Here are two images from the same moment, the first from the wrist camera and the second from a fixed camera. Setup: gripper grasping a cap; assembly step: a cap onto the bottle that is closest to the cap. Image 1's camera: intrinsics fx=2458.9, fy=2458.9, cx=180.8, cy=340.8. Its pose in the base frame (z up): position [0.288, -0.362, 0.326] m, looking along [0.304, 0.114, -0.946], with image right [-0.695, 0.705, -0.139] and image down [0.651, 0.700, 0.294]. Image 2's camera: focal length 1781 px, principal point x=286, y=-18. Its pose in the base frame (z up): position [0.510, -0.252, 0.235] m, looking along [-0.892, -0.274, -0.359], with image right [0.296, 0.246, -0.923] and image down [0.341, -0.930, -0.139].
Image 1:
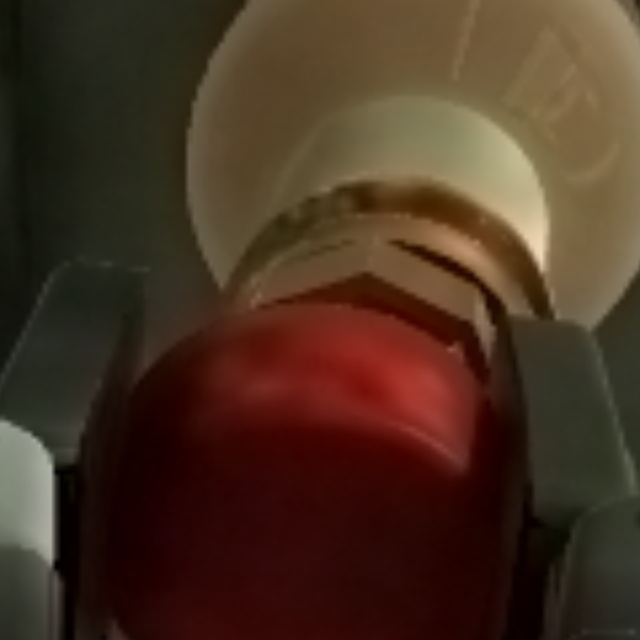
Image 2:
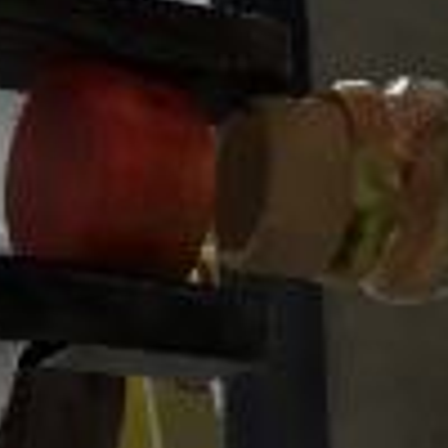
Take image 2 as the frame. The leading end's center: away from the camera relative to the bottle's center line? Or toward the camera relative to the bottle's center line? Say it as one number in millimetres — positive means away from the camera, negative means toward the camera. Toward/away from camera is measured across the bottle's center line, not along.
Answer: -0.4
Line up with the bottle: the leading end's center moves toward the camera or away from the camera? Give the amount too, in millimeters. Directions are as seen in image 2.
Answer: Away, 0.4 mm
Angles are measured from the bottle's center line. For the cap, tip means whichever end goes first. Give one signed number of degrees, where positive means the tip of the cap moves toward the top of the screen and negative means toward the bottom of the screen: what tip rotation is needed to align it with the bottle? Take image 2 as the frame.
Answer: 5
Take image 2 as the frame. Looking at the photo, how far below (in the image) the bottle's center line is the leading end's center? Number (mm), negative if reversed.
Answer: 2.6
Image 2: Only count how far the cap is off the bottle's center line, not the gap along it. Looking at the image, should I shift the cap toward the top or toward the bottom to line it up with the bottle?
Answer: Shift it toward the top of the image.
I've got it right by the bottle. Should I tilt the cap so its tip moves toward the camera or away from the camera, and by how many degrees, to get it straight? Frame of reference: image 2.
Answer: Tip toward the camera, 13°
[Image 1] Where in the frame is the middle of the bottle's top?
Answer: x=355, y=420
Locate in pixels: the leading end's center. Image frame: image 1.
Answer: x=306, y=459
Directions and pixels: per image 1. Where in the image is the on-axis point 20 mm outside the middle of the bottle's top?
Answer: x=332, y=525
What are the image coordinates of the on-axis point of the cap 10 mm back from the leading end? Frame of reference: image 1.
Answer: x=291, y=548
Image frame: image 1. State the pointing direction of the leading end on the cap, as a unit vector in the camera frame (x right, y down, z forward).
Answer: [0.13, -0.51, 0.85]
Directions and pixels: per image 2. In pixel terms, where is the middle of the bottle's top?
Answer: x=239, y=180
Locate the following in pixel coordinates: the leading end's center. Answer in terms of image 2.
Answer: x=156, y=195
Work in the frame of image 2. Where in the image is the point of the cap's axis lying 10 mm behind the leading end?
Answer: x=78, y=179
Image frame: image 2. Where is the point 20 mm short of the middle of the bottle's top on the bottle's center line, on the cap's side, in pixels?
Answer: x=69, y=162
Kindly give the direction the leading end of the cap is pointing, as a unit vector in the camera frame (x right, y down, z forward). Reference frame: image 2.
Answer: [0.81, 0.23, 0.54]
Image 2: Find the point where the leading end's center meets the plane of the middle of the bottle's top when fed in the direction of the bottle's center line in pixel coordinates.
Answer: x=238, y=203
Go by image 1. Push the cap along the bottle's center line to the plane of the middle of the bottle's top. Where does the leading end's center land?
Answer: x=319, y=411
